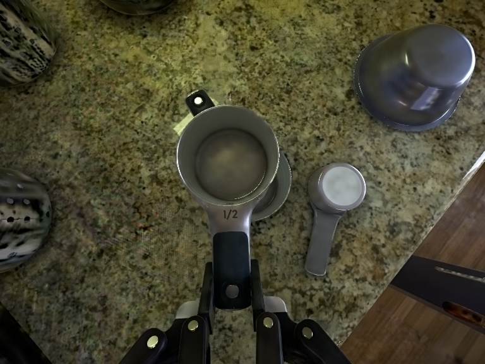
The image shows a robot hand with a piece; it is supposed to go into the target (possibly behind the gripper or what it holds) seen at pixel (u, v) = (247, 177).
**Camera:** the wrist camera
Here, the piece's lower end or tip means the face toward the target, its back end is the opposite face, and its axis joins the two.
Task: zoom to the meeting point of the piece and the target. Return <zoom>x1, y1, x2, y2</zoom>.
<zoom>110, 100, 320, 310</zoom>
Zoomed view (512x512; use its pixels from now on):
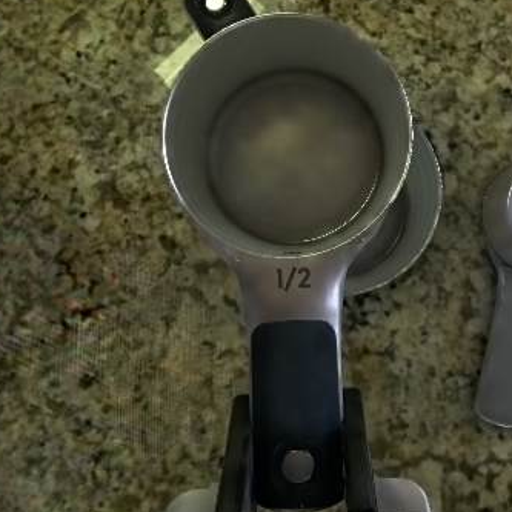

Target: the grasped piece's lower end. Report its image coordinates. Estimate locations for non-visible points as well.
[293, 155]

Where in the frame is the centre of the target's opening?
[335, 188]

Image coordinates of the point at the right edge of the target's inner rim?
[438, 188]

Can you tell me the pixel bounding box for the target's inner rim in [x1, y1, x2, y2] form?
[233, 89, 438, 292]

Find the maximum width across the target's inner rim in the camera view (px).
206 px

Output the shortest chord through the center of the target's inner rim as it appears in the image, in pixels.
201 px

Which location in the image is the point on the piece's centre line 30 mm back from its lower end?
[287, 136]

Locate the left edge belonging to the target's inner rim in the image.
[232, 188]

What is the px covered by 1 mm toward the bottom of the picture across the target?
2.4

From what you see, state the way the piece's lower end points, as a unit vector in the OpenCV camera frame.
[0.00, 0.10, 1.00]

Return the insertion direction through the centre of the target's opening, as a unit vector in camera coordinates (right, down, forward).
[-0.01, 0.15, 0.99]

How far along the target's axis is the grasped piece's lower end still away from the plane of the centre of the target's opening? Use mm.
Hard to tell from nearly end-on: about 19 to 40 mm. A side view would settle it.

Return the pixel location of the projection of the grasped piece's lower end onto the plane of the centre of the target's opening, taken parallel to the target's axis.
[296, 170]

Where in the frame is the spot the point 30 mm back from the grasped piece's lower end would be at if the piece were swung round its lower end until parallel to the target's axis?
[288, 131]

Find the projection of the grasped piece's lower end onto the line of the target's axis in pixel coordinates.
[337, 176]

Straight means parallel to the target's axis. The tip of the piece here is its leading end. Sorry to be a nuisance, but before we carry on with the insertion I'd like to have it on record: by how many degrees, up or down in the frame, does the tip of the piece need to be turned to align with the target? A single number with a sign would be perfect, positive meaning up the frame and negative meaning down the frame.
-3°

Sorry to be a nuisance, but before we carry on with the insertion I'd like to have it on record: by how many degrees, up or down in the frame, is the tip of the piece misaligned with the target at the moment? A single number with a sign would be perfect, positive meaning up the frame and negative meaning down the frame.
+3°

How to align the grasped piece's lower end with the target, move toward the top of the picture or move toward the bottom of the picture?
down

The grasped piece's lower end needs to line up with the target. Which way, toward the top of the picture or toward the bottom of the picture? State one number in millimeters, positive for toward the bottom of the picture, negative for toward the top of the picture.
7

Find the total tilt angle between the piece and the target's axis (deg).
3 degrees
